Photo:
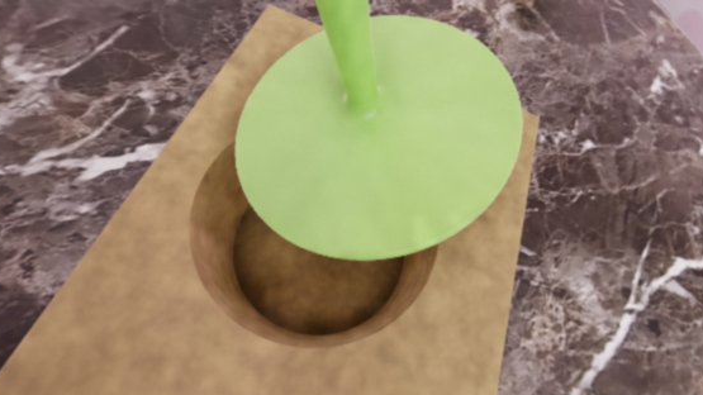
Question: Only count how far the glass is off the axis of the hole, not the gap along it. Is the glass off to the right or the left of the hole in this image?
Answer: The right
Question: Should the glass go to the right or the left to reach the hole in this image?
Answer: The left
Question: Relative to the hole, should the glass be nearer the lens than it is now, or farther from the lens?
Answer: Nearer
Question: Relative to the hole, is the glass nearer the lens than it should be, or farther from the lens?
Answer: Farther
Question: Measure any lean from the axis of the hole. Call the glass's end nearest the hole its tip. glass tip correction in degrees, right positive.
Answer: -17.8
